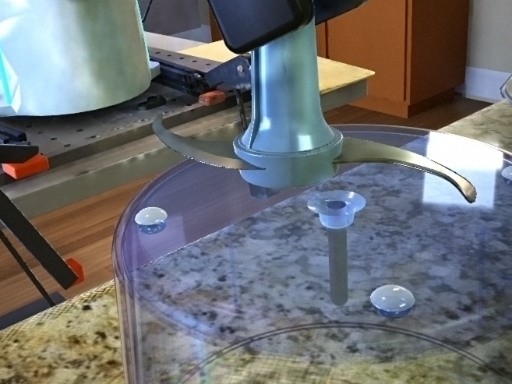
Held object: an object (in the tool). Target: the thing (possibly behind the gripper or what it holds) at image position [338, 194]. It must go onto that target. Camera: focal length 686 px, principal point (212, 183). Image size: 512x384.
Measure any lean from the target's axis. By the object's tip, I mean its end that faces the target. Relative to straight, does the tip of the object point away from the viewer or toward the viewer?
toward

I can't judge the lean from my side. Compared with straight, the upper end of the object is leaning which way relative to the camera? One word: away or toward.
away

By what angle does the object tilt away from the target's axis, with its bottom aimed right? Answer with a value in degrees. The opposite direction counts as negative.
-0.4

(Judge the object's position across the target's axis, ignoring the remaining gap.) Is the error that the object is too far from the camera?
Yes

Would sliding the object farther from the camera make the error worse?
Yes
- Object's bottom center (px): (289, 171)
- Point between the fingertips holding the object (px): (306, 25)
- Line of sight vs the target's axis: 64.4°
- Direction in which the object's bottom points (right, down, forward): [0.08, 0.93, 0.36]
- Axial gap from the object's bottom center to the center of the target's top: 3.0 mm
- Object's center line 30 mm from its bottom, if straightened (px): (283, 61)
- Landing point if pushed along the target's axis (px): (289, 181)
